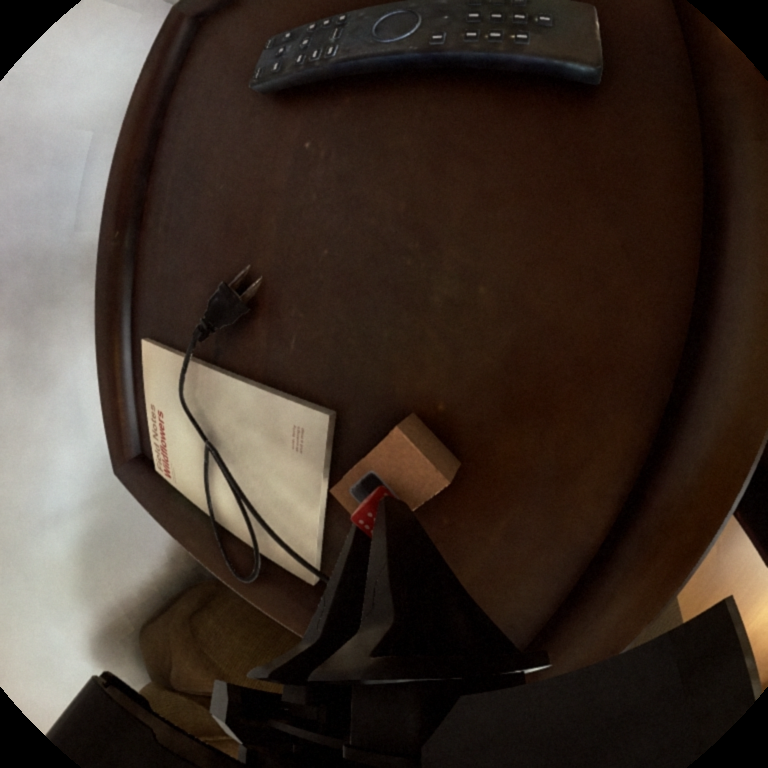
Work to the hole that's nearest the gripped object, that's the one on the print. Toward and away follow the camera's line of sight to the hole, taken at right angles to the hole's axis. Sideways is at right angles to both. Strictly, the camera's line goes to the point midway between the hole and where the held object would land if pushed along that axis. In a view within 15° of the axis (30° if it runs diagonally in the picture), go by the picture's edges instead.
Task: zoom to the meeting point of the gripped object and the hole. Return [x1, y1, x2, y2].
[330, 410, 470, 550]
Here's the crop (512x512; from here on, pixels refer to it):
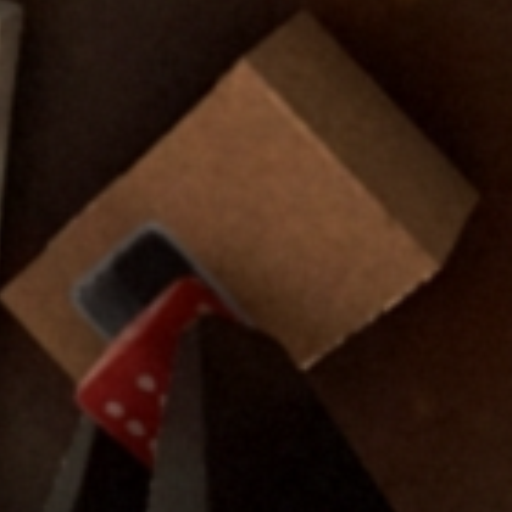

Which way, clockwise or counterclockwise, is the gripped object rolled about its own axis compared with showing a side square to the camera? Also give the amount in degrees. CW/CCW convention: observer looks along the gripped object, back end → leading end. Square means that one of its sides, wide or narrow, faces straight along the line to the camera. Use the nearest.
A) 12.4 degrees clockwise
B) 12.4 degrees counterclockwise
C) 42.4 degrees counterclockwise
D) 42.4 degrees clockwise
A

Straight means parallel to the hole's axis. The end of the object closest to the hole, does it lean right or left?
It leans left.

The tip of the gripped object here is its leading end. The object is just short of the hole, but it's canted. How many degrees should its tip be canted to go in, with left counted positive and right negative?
-4.6°

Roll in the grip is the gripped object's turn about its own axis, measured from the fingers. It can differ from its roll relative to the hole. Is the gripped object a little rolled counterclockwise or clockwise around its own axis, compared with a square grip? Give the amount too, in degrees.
Counterclockwise, 1.7 degrees

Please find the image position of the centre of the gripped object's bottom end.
(201, 341)

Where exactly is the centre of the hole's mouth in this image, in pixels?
(160, 314)

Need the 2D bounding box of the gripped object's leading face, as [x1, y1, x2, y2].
[120, 266, 286, 410]

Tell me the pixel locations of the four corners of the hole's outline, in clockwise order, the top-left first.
(71, 295), (153, 223), (256, 332), (167, 398)

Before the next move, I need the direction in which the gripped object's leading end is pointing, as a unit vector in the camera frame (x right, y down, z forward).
[0.36, -0.26, 0.89]

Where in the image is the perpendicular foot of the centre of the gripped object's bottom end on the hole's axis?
(153, 321)

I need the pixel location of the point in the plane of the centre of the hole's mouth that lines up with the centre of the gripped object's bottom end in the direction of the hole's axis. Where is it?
(207, 334)
